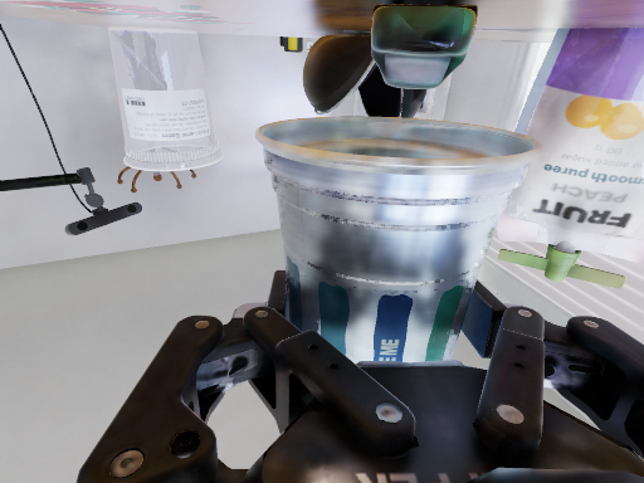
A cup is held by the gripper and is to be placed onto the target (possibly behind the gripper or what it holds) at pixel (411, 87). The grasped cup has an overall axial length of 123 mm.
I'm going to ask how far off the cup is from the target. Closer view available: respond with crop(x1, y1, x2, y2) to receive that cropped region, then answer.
crop(190, 0, 570, 380)
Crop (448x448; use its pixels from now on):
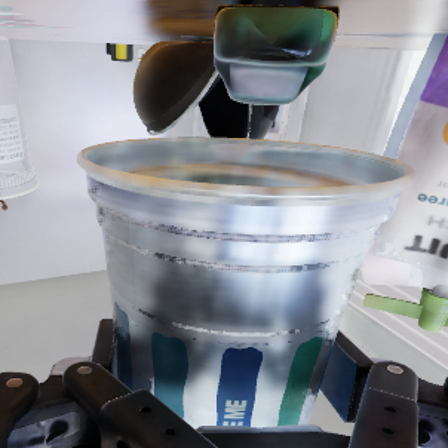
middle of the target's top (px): [260, 103]
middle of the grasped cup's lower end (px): [236, 153]
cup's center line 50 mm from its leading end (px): [221, 299]
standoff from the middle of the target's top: 0.0145 m
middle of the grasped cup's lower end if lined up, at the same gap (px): [253, 155]
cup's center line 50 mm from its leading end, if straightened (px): [219, 294]
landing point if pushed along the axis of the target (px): [243, 101]
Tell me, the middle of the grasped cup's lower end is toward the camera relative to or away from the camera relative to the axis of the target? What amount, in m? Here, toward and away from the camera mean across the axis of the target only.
Unclear from this view: somewhere between 0.0010 m toward and 0.0180 m away. A closer look or another angle would help.
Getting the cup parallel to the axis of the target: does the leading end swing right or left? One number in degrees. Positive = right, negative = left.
1
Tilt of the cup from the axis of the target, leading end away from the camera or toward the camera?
away
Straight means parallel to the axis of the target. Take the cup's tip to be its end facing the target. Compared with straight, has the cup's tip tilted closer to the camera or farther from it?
Farther from the camera.
